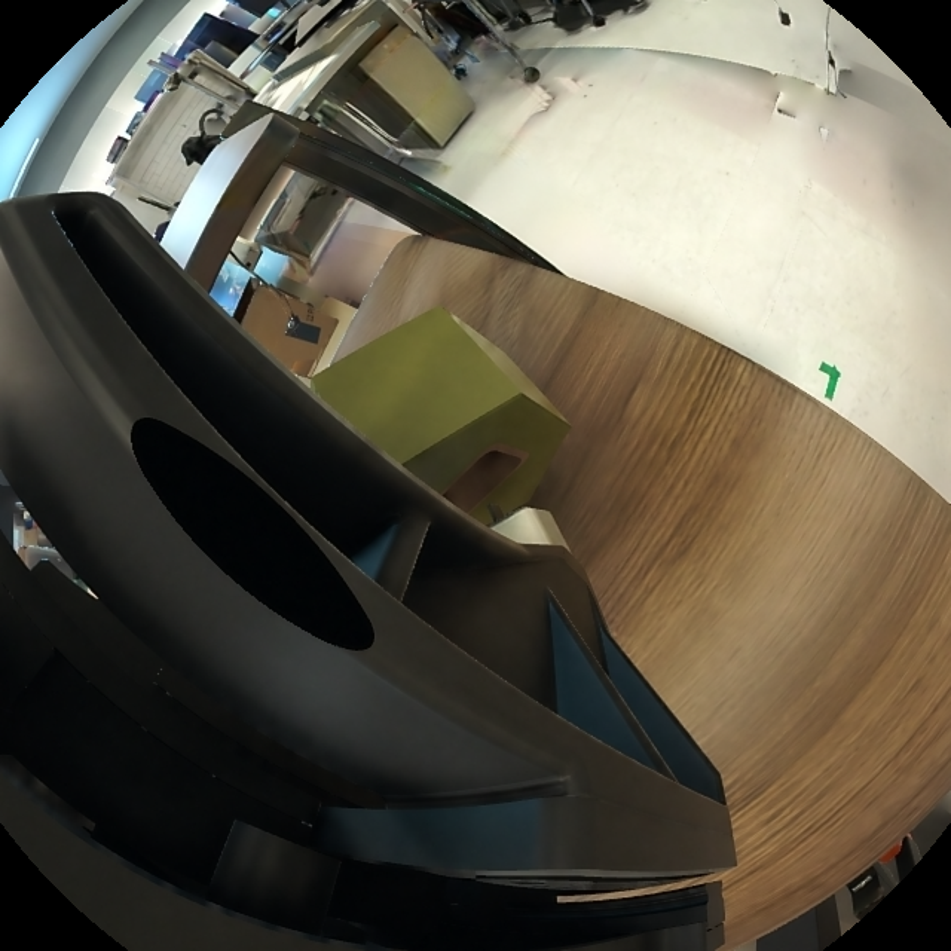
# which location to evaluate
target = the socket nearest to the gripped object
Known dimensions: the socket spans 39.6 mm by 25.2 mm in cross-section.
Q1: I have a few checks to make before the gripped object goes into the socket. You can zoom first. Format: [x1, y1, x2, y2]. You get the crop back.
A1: [400, 430, 590, 620]
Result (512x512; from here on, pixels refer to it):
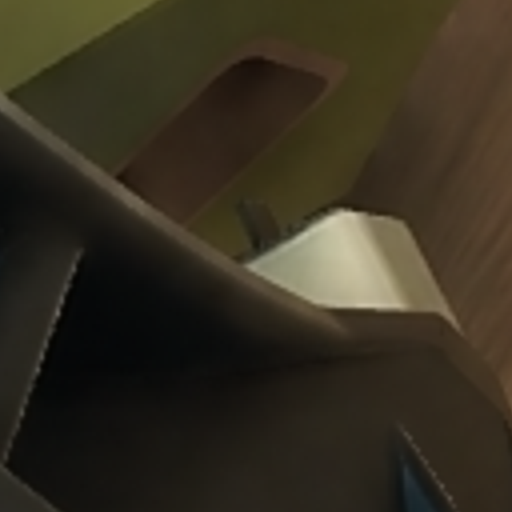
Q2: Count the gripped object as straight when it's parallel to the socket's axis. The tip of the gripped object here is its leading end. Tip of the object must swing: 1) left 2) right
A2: 1
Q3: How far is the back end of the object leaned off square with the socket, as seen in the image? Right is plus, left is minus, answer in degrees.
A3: -9°
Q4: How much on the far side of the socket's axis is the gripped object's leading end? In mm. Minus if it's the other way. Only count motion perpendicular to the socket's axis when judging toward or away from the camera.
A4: 0
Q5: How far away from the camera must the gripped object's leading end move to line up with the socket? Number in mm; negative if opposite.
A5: 0
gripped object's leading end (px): (209, 231)
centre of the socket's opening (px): (177, 179)
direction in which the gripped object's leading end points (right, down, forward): [-0.40, -0.82, 0.41]
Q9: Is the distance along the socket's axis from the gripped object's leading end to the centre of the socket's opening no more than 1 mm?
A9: no
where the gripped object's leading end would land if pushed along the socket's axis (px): (174, 180)
